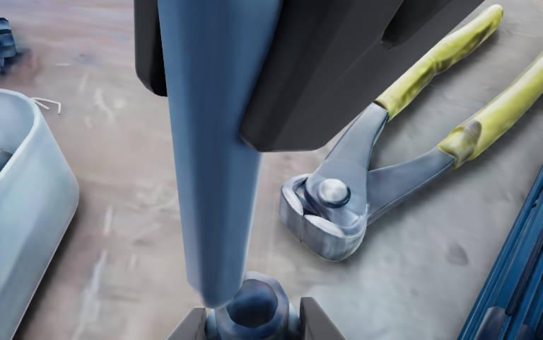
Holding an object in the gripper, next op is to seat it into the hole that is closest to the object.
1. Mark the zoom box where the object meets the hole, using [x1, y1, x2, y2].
[130, 120, 350, 340]
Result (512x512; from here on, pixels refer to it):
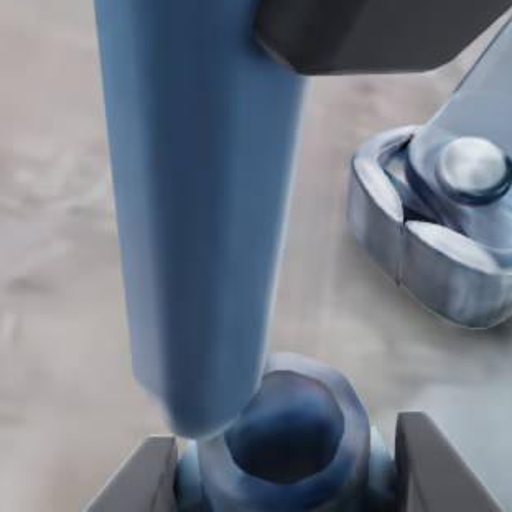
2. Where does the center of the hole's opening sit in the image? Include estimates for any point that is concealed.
(283, 425)
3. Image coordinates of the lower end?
(198, 401)
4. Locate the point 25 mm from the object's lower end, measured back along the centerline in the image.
(202, 258)
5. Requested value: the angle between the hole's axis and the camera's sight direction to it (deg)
25
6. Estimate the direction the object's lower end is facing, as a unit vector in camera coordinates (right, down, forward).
[-0.10, 0.58, 0.81]
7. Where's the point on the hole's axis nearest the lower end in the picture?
(283, 406)
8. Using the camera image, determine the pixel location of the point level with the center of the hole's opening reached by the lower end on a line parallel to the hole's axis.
(201, 420)
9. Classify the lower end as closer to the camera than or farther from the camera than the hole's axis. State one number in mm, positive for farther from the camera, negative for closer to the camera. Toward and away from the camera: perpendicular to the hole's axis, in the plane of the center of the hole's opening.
1.3
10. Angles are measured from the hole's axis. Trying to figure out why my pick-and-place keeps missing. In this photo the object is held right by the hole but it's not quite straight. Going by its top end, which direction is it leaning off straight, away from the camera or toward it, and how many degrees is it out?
Toward the camera, 6°
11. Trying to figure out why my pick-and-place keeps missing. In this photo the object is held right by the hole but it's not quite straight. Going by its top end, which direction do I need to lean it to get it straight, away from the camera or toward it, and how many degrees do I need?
Away from the camera, 6°
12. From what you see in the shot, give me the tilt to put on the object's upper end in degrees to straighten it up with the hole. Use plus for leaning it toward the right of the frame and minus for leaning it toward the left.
-4°
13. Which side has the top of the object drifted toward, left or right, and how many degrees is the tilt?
Right, 4°
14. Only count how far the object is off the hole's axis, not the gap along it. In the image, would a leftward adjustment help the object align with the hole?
No
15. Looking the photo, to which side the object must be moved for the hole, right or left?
Right
